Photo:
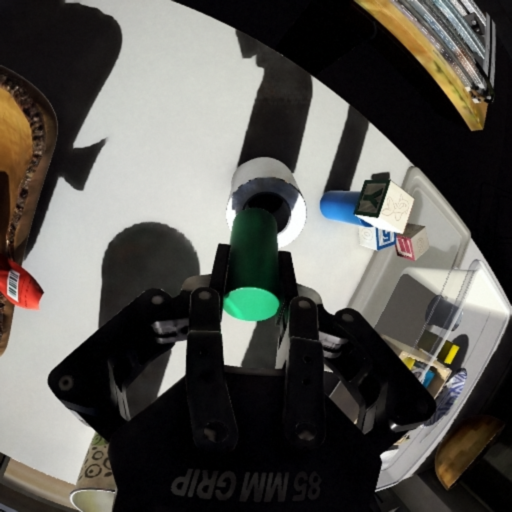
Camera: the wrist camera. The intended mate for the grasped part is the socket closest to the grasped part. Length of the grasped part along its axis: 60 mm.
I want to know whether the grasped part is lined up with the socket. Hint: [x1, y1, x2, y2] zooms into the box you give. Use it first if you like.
[150, 150, 330, 330]
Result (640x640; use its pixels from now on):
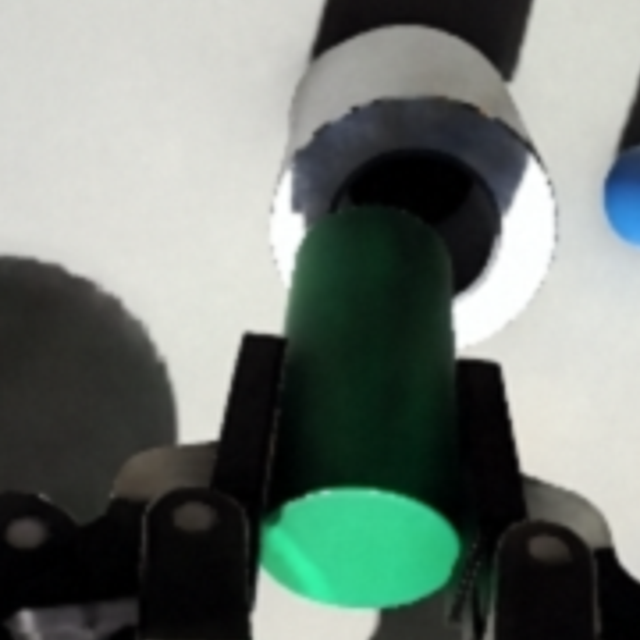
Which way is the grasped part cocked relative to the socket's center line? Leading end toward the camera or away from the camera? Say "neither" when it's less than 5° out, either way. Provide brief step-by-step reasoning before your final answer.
If it were straight, the grasped part would be seen about 27° from end-on
It's seen about 38° from end-on
Its tail end leans 38 - 27 = 11° away from the camera, so its leading end points toward the camera
Answer: toward
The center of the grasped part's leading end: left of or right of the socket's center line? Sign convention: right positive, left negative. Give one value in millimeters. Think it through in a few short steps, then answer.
Leading end at [372, 271], socket at [414, 234]
Gap along the axis ≈ 5.7 mm
Pushed straight in, it lands at [372, 257]
Its miss has a component of 43.1 px left
Scale that way ≈ 5.45 px/mm
Offset = 43.1 / 5.45 = 7.9 mm
Answer: -7.9
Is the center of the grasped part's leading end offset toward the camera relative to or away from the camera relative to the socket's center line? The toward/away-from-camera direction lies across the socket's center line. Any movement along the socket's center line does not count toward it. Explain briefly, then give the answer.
Leading end at [372, 271], socket at [414, 234]
Gap along the axis ≈ 5.7 mm
Pushed straight in, it lands at [372, 257]
Its miss has a component of 20.9 px away from the camera
Scale that way ≈ 4.91 px/mm
Offset = 20.9 / 4.91 = 4.3 mm
Answer: away
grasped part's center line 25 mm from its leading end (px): [366, 367]
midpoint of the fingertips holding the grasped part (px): [362, 399]
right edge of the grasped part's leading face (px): [454, 270]
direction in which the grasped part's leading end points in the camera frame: [0.03, -0.70, 0.71]
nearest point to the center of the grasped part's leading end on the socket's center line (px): [415, 248]
